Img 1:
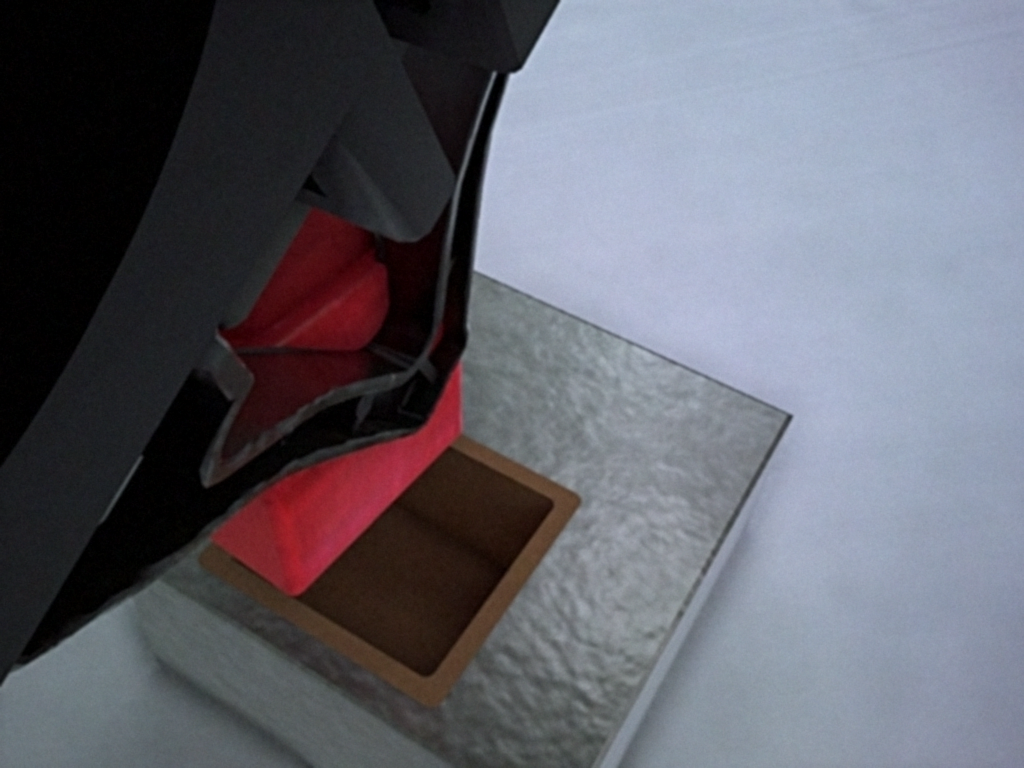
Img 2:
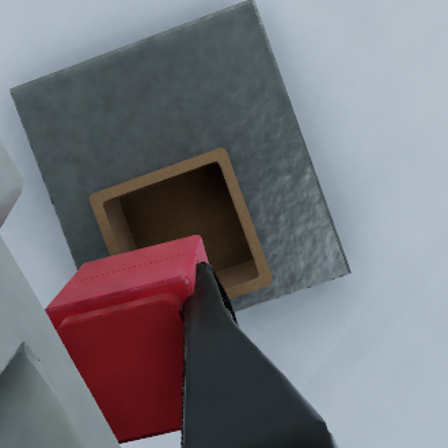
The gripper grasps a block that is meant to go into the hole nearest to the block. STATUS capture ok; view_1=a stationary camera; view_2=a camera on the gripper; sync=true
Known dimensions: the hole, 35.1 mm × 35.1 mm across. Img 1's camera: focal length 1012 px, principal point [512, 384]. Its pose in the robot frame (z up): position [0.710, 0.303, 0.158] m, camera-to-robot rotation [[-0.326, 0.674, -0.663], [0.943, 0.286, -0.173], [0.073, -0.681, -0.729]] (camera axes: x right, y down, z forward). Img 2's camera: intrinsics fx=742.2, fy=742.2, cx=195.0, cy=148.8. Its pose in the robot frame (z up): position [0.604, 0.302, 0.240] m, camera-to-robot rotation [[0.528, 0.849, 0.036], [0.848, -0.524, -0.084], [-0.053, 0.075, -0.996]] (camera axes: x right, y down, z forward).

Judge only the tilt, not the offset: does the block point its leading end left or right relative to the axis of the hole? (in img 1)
Right
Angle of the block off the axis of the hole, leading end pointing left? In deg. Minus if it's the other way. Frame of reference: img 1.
-3
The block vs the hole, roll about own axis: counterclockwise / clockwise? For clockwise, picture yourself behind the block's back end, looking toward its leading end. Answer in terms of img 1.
Clockwise
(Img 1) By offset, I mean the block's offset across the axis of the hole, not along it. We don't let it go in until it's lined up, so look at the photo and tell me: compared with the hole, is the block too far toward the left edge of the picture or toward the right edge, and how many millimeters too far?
Toward the left edge, 13.4 mm
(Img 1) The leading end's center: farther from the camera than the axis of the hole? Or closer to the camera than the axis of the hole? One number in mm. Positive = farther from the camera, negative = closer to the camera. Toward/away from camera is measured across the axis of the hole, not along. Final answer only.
-2.6
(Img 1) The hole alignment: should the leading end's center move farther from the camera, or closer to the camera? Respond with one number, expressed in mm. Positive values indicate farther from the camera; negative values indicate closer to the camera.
+2.6
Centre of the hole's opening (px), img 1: [397, 528]
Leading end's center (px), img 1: [291, 447]
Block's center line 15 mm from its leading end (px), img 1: [274, 366]
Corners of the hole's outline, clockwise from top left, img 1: [371, 405], [557, 502], [428, 680], [224, 555]
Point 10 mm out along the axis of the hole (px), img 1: [396, 487]
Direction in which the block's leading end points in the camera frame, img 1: [-0.03, 0.68, 0.73]
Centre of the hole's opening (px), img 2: [180, 239]
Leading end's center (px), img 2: [156, 308]
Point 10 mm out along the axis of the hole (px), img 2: [178, 246]
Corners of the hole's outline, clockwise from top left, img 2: [101, 202], [218, 160], [260, 276], [144, 316]
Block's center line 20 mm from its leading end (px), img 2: [145, 336]
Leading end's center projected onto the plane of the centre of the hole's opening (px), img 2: [165, 284]
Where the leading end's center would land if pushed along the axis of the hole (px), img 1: [305, 551]
